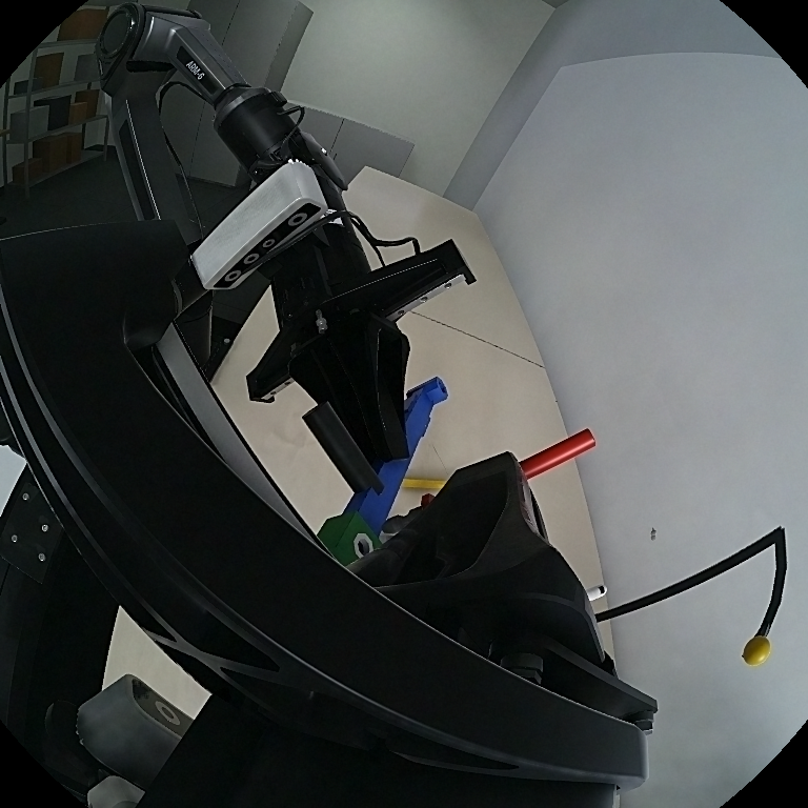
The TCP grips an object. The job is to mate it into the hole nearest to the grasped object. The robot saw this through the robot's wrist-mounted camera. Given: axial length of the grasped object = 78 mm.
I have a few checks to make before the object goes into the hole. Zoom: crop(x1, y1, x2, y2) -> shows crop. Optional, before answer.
crop(320, 480, 440, 600)
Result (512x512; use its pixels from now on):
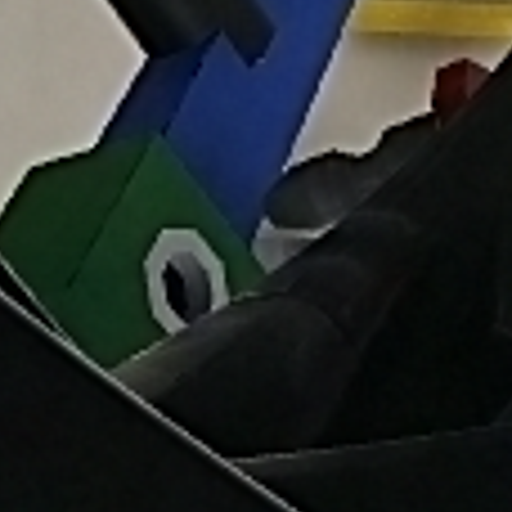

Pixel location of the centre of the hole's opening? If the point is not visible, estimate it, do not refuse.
(187, 288)

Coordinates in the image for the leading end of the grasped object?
(270, 211)

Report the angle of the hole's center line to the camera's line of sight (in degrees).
52

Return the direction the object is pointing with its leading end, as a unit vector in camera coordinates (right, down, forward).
[-0.86, 0.44, 0.26]

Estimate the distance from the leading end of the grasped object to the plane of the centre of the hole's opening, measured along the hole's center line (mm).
12

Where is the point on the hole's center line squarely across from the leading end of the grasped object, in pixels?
(297, 264)

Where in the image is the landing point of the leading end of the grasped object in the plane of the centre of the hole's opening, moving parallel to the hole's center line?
(160, 237)

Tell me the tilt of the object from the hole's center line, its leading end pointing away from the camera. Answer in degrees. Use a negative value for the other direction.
-8

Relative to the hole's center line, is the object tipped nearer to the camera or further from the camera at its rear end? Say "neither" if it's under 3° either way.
further

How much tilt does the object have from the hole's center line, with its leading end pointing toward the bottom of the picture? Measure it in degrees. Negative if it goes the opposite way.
5

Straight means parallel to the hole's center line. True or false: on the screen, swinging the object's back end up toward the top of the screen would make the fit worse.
True

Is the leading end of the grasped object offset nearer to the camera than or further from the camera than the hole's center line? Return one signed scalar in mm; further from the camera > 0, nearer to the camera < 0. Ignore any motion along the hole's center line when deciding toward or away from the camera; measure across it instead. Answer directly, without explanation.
-2

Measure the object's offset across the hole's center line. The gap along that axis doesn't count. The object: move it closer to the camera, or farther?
Farther

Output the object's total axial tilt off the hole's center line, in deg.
9
